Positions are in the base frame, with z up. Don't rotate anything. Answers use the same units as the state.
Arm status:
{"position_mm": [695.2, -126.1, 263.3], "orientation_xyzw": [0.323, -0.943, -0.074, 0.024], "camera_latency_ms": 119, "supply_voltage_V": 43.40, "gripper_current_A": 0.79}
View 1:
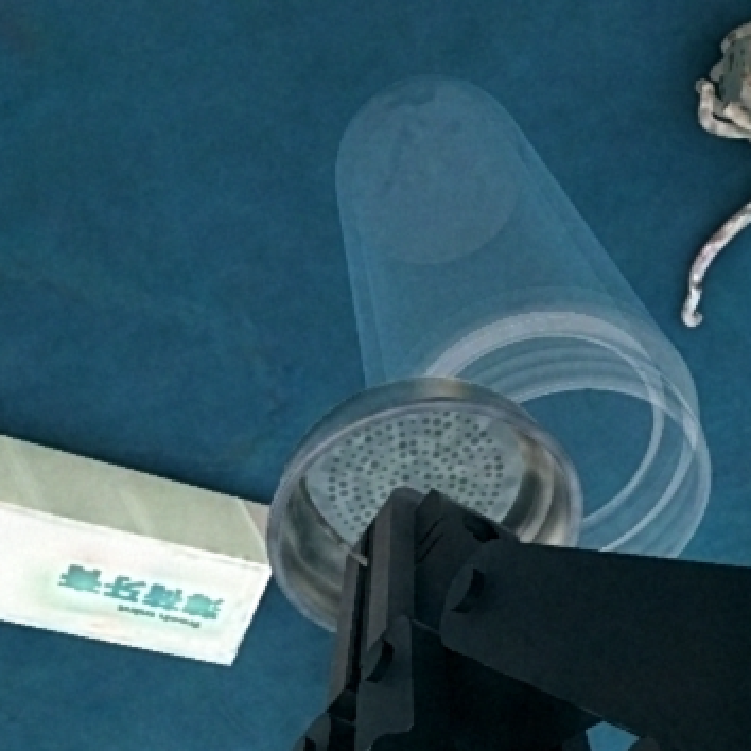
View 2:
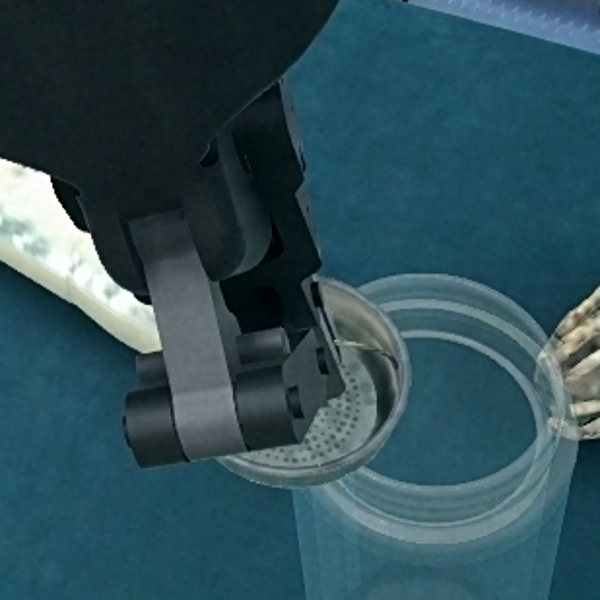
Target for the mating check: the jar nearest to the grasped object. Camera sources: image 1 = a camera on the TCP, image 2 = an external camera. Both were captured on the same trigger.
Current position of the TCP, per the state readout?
[695.2, -126.1, 263.3]
